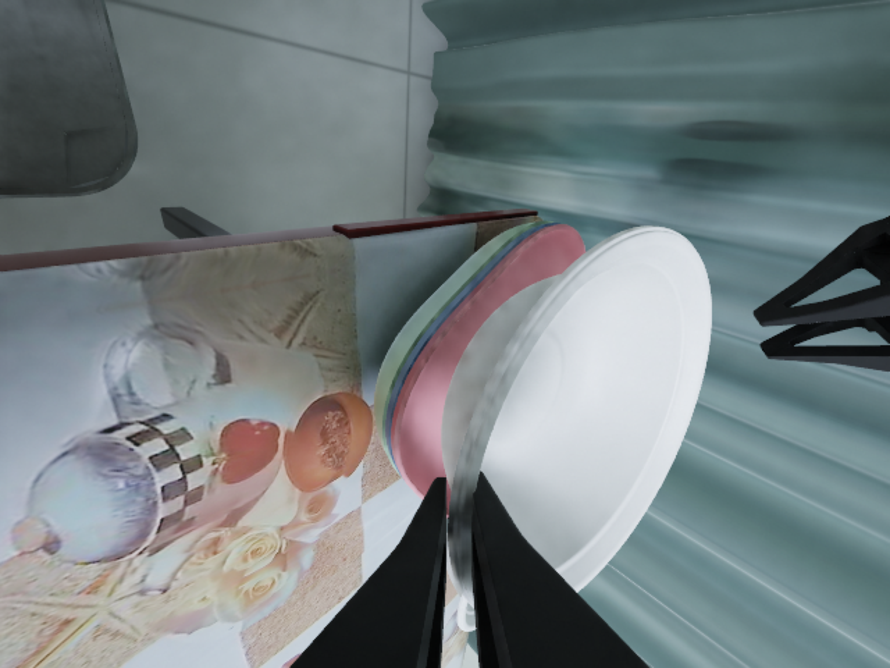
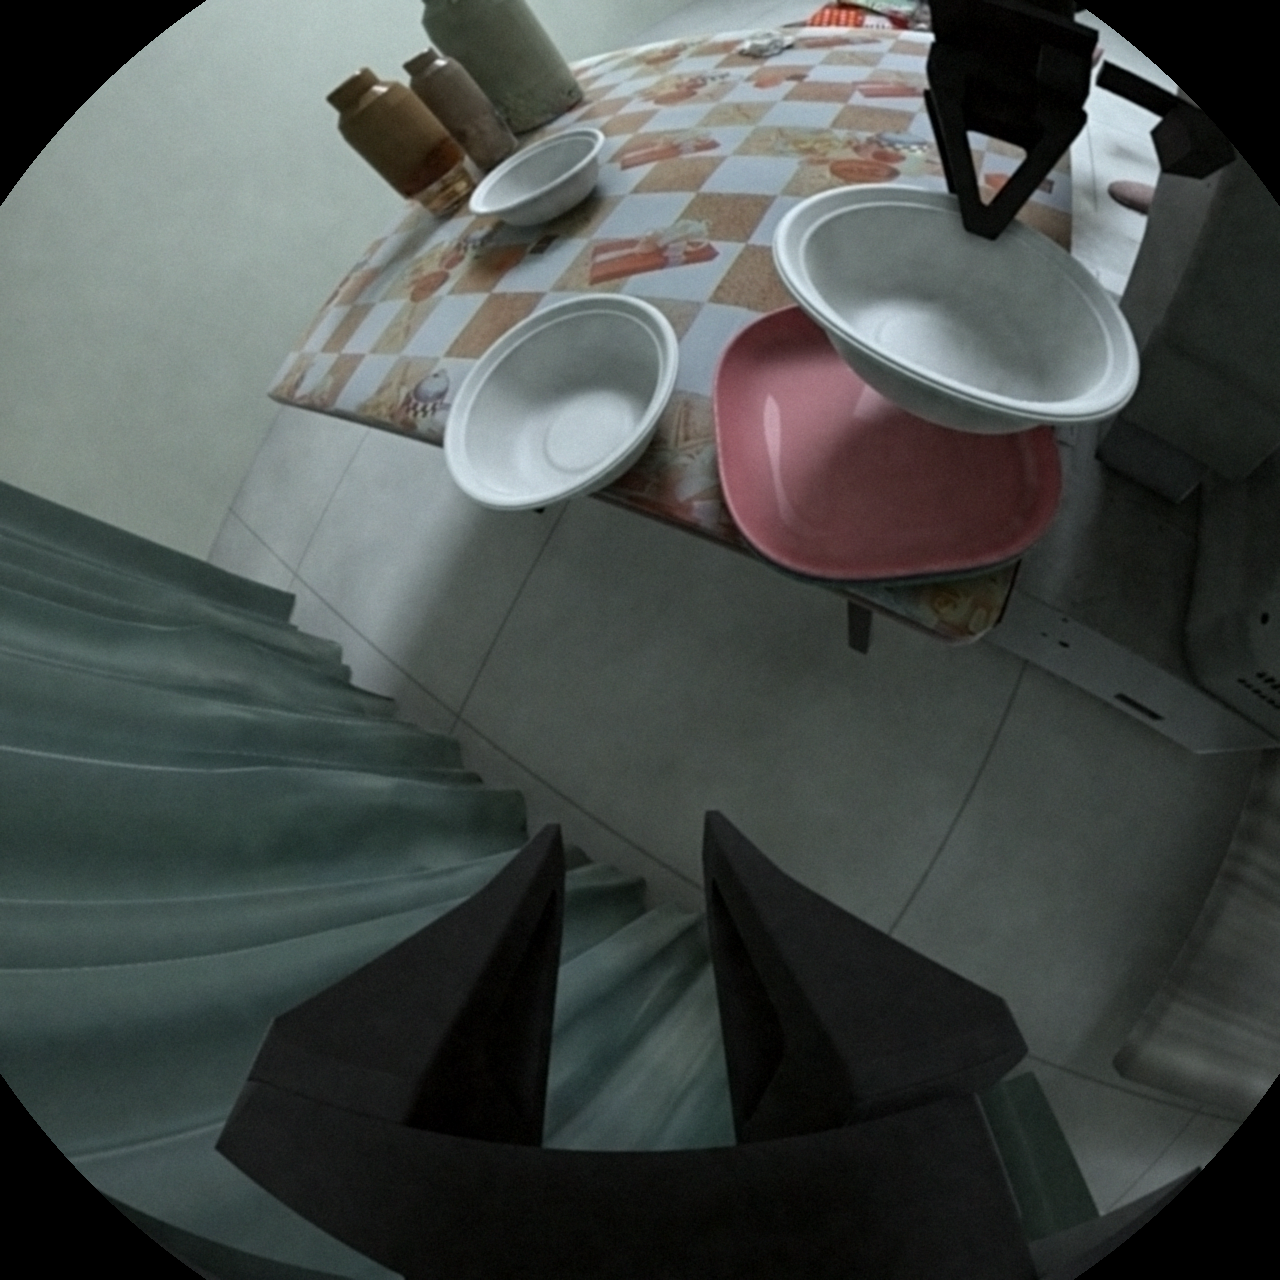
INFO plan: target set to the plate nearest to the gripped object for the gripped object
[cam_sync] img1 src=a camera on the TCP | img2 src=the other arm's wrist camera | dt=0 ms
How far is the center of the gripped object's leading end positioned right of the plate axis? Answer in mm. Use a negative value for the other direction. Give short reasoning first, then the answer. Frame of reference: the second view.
Leading end at (942, 353), plate at (883, 408)
Gap along the axis ≈ 15.5 mm
Pushed straight in, it lands at (939, 377)
Its miss has a component of 54.2 px right
Scale that way ≈ 2.35 px/mm
Offset = 54.2 / 2.35 = 23.1 mm
Final answer: 23.1
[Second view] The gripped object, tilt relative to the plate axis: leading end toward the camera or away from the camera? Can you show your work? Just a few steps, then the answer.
Leading end at (942, 353)
30 mm back along its center line: (960, 296)
If it were straight, that would be at (947, 299)
The difference has a component of 6.4 px away from the camera
At about 1.75 px/mm, that's 6.4 / 1.75 = 3.7 mm
Its tail end leans asin(3.7 / 30) = 7° that way, so its leading end points toward the camera
Final answer: toward
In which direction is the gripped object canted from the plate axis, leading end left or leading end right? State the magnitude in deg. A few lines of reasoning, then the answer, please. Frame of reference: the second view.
Leading end at (942, 353)
30 mm back along its center line: (960, 296)
If it were straight, that would be at (947, 299)
The difference has a component of 13.5 px right
At about 2.7 px/mm, that's 13.5 / 2.7 = 5.0 mm
Its tail end leans asin(5.0 / 30) = 10° that way, so its leading end points left
Final answer: left, 10°
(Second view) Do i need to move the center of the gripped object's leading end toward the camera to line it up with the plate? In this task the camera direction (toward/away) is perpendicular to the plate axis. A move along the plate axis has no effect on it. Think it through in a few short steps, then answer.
The second view: leading end at (942, 353), plate at (883, 408)
The first view: leading end at (519, 388), plate at (517, 384)
Let g be the gap along the axis, d the offset away from the second view's camera, and s the offset to the right in the second view
s ≈ 23.1 mm
In the second view it looks 25.3 mm out along the axis: 0.59 g + 0.8 d - 0.07 s = 25.3
In the first view it looks 1.3 mm out along the axis: 0.91 g - 0.27 d - 0.3 s = 1.3
Solving: g = 15.6 mm, d = 22.1 mm
Final answer: yes
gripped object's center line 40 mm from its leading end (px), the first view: (605, 432)
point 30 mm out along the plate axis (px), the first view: (570, 413)
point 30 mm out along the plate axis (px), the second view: (882, 361)
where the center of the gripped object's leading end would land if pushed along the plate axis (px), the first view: (490, 372)
